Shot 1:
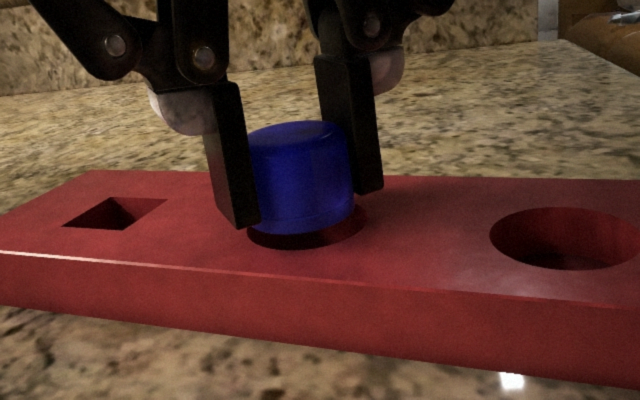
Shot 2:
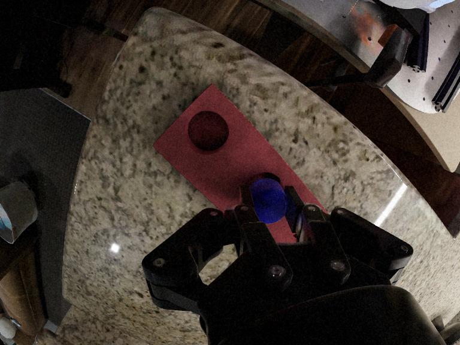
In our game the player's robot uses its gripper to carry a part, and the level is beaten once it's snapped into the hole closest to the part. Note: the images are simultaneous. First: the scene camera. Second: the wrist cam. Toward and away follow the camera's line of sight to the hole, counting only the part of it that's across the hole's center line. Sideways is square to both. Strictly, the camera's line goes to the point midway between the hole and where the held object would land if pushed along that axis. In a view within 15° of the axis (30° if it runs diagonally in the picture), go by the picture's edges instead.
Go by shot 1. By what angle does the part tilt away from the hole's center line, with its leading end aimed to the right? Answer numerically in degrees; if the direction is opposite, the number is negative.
1

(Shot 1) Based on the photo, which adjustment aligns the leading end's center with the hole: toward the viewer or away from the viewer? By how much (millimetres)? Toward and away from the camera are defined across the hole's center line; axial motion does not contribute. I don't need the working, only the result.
1.4 mm toward

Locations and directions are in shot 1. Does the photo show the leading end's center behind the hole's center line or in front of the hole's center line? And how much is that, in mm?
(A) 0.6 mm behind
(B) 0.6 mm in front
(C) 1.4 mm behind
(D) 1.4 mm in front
C

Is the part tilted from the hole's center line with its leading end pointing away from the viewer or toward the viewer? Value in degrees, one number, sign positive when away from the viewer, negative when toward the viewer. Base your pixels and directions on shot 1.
0

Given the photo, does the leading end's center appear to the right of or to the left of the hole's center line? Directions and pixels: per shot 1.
left

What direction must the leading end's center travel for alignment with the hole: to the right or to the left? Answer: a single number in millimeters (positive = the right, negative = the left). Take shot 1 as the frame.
1.2

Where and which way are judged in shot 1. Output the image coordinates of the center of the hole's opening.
(307, 222)

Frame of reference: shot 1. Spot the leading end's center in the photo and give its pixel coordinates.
(301, 211)

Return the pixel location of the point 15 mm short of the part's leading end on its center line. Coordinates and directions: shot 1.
(293, 161)

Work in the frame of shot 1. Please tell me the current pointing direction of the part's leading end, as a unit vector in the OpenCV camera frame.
[0.13, 0.92, 0.37]

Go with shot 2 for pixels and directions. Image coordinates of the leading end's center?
(264, 195)

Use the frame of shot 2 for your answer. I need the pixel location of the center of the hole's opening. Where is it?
(263, 191)

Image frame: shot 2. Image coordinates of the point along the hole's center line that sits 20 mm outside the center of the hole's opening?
(267, 202)

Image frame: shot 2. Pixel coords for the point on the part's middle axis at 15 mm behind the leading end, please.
(267, 203)

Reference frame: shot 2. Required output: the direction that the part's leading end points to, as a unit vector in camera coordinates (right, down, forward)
[-0.01, -0.33, 0.94]

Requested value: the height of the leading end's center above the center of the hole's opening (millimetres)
3.0

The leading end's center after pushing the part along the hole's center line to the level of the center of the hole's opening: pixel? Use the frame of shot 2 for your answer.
(264, 193)

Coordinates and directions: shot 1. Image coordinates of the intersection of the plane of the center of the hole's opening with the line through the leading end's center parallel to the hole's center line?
(302, 220)
